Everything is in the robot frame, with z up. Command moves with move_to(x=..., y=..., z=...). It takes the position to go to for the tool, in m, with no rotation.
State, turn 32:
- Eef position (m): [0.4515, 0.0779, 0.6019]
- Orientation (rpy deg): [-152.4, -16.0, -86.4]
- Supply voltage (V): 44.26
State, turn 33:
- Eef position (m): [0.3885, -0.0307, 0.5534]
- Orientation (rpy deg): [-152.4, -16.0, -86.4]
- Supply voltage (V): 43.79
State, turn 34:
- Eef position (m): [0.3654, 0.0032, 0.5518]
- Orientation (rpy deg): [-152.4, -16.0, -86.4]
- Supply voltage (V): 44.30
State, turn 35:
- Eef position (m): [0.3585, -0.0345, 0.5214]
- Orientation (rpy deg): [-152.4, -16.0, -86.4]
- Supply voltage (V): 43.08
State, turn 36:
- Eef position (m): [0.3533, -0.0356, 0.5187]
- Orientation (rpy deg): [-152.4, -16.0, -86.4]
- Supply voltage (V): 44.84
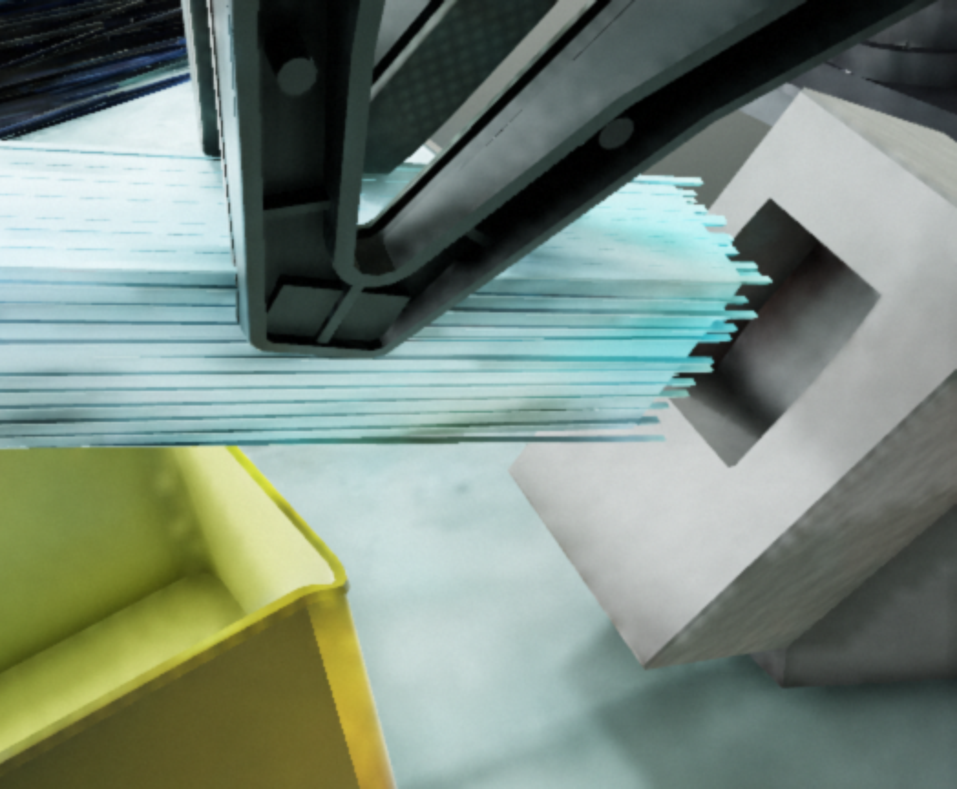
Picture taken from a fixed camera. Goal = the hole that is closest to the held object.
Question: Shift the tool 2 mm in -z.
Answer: move_to(x=0.3533, y=-0.0356, z=0.5167)
